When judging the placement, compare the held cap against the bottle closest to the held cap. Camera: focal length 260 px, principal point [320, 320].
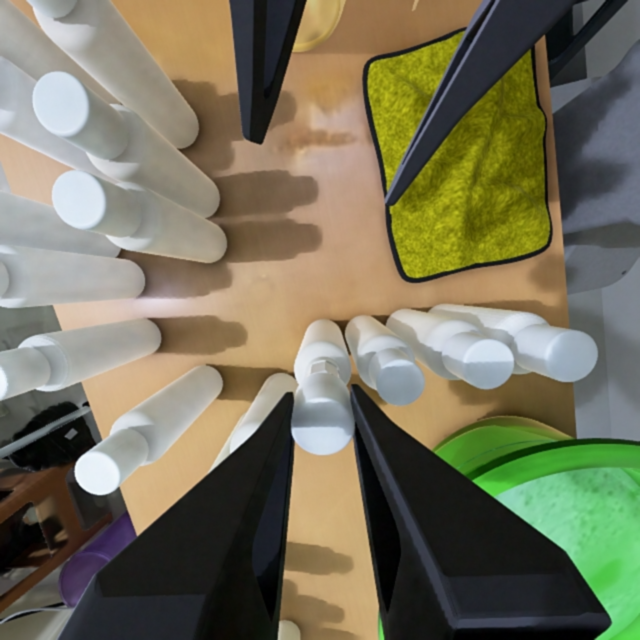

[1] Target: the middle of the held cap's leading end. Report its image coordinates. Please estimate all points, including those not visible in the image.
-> [322, 397]
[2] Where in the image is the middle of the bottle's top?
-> [322, 388]
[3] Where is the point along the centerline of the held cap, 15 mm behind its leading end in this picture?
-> [322, 416]
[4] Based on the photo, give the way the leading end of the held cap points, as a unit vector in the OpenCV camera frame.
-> [0.00, -0.23, 0.97]
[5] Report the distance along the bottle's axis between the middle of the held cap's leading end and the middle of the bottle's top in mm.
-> 13.7 mm
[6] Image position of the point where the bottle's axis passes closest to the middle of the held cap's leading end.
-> [322, 400]
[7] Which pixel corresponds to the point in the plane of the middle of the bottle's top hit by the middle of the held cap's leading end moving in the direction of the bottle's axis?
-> [322, 385]
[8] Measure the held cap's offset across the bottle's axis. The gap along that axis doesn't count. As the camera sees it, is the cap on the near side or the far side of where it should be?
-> the near side
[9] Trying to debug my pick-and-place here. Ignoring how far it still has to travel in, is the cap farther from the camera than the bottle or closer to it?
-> Closer
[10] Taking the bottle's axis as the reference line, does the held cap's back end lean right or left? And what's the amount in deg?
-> 1° right
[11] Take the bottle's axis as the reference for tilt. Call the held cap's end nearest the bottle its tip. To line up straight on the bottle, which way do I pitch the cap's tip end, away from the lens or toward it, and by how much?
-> Away from the lens, 5°
